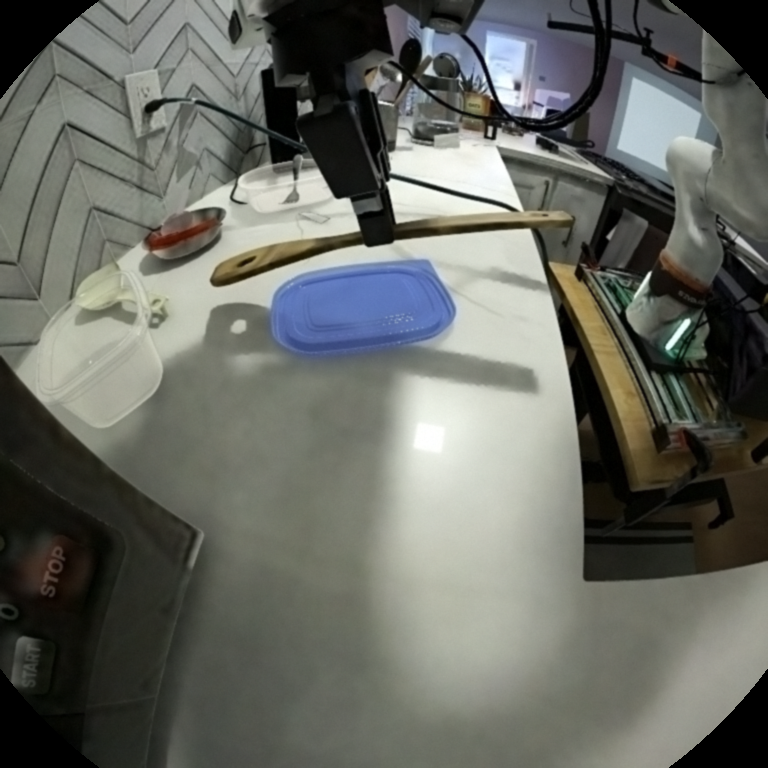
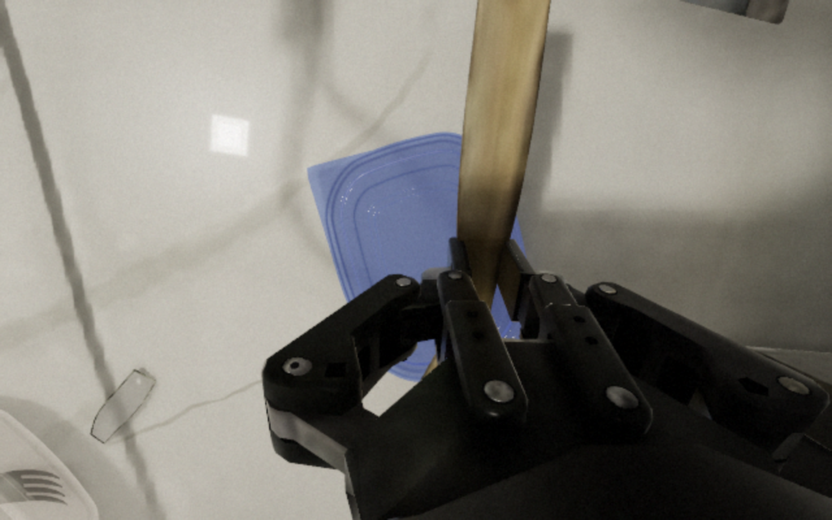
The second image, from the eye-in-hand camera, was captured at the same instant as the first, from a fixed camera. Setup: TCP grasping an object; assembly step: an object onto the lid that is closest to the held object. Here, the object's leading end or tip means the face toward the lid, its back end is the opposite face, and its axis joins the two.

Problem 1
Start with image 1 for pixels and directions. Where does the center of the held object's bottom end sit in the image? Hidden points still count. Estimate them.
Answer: (362, 243)

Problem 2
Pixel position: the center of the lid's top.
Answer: (361, 298)

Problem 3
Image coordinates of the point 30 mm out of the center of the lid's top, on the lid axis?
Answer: (360, 270)

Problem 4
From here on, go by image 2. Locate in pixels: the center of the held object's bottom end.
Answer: (480, 283)

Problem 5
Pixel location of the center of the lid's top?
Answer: (433, 265)

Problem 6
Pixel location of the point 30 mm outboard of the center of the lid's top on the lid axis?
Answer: (440, 277)

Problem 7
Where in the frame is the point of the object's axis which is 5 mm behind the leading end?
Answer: (482, 288)

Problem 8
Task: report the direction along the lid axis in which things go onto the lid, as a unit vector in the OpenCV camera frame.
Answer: [-0.08, -0.21, 0.97]

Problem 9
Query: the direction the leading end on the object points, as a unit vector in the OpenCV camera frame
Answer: [0.02, -0.43, 0.90]

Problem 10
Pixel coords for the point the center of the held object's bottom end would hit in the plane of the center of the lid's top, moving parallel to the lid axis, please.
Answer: (456, 257)

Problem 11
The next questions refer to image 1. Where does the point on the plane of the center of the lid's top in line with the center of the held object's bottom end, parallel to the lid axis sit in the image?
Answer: (364, 309)

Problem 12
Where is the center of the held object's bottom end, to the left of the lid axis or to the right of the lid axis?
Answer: Right

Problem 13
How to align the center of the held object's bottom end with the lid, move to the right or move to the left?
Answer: Left

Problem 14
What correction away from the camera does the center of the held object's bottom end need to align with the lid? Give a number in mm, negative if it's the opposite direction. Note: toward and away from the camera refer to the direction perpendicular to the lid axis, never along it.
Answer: 15.6

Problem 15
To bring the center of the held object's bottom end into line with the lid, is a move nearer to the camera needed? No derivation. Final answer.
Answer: No

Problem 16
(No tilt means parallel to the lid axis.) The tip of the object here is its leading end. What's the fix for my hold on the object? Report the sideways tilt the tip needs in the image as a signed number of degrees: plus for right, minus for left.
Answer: -12°

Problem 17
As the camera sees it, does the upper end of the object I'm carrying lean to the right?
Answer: No

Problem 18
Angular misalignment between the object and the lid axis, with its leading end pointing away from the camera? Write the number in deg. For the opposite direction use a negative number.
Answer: -8

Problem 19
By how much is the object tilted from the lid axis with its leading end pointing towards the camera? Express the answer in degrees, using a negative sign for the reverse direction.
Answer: 8

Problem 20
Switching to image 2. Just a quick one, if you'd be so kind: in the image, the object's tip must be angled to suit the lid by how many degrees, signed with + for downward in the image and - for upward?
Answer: +13°

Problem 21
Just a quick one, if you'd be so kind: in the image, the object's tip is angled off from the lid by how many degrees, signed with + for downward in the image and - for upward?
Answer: -13°
